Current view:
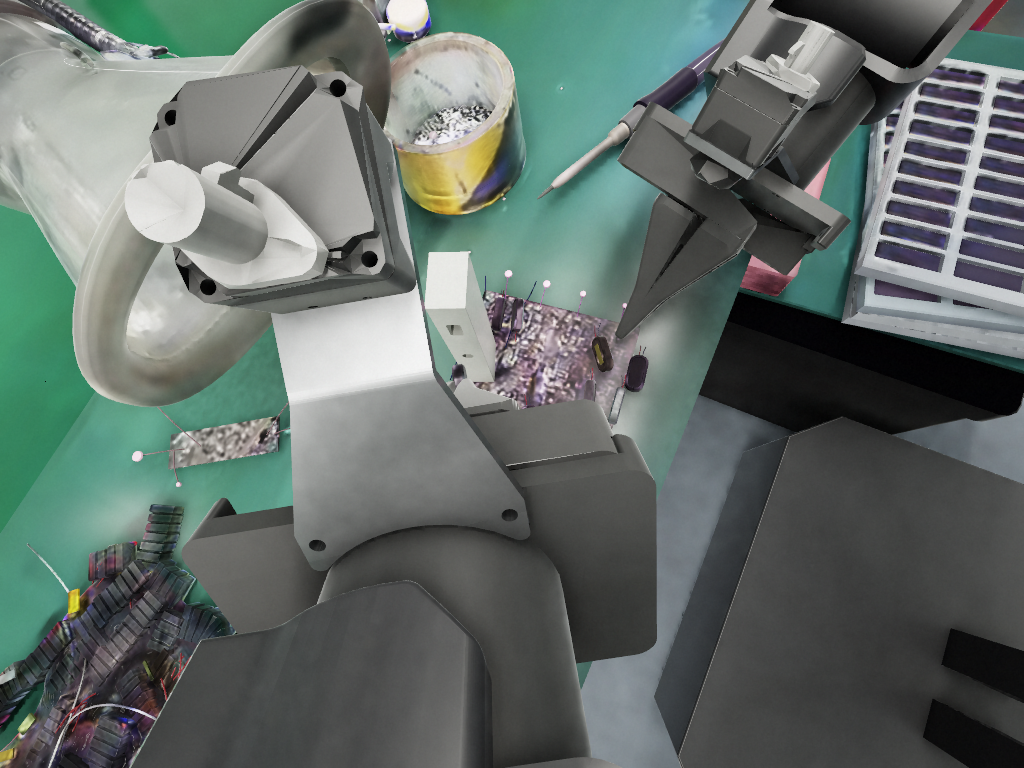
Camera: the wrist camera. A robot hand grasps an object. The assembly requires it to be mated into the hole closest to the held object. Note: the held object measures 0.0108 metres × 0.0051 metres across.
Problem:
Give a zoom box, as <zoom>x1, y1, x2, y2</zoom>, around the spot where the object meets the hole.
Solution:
<zoom>420, 300, 520, 400</zoom>
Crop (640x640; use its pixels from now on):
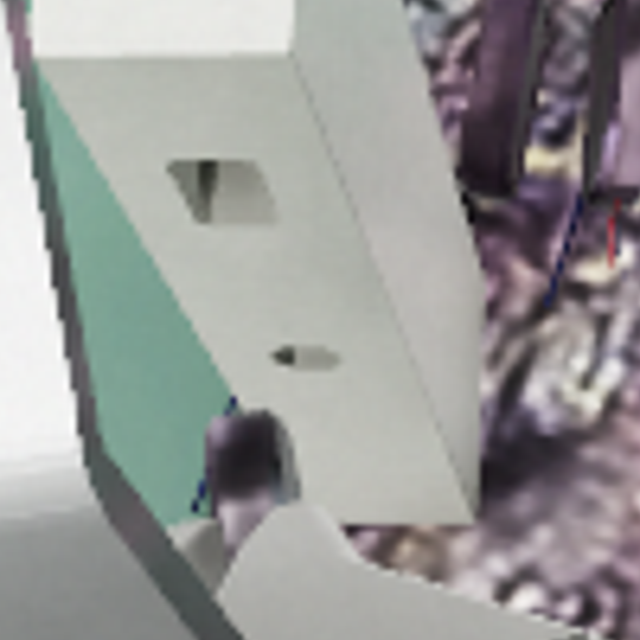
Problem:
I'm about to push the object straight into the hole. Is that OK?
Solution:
Not yet. Tilt the object's tail end 9.9 deg left, pivoting on its leading end. Move the object 2.3 mm left and 7.9 mm closer to the camera. Then guide it straight in.
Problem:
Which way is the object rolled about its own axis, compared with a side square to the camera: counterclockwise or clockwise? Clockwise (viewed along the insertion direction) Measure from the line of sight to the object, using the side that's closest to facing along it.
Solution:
counterclockwise
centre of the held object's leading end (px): (246, 417)
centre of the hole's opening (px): (226, 194)
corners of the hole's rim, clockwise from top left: (162, 159), (256, 159), (286, 226), (198, 227)
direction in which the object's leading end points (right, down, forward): [-0.15, -0.95, 0.27]
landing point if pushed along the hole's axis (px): (257, 238)
